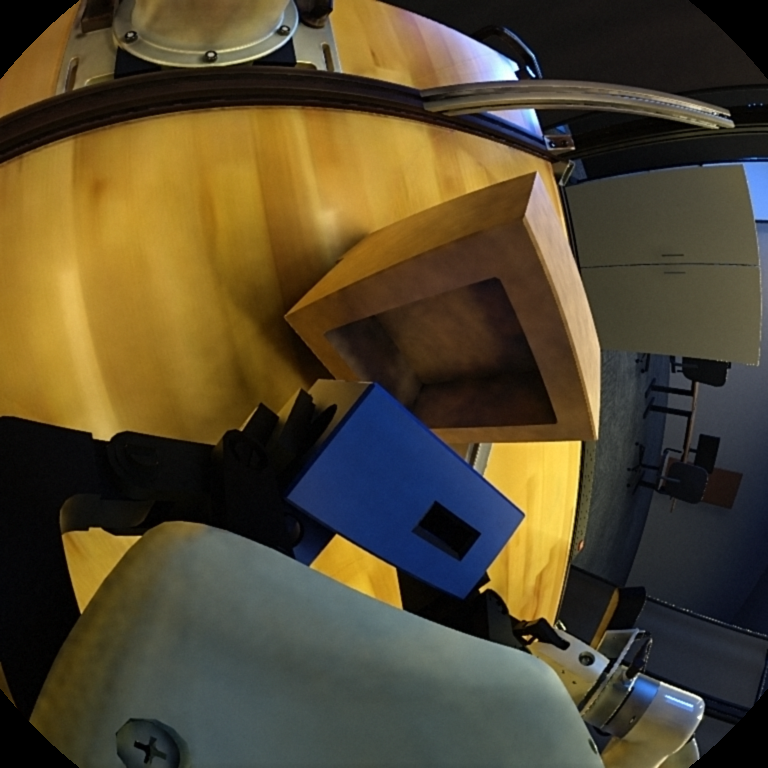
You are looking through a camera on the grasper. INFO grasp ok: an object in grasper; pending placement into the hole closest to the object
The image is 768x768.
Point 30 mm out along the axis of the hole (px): x=406, y=436
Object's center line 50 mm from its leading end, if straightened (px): x=335, y=566
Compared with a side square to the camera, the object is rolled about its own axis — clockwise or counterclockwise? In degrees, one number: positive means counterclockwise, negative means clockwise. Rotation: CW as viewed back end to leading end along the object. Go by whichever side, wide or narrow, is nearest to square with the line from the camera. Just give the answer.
-24
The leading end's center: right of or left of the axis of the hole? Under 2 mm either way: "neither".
neither
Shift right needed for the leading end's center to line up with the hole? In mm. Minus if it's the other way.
1
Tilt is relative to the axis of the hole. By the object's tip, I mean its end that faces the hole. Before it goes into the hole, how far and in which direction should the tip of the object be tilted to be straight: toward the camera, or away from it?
21° away from the camera
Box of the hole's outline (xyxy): [321, 276, 558, 429]
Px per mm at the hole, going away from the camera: 1.6
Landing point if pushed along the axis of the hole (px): x=434, y=375
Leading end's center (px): x=404, y=435
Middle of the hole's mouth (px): x=436, y=375
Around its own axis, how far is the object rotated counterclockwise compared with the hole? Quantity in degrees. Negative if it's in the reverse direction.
16
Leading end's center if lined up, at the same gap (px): x=406, y=435
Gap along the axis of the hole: 30 mm
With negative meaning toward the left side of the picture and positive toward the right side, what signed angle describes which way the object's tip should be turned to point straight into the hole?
-11°
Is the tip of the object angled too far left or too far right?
Too far right
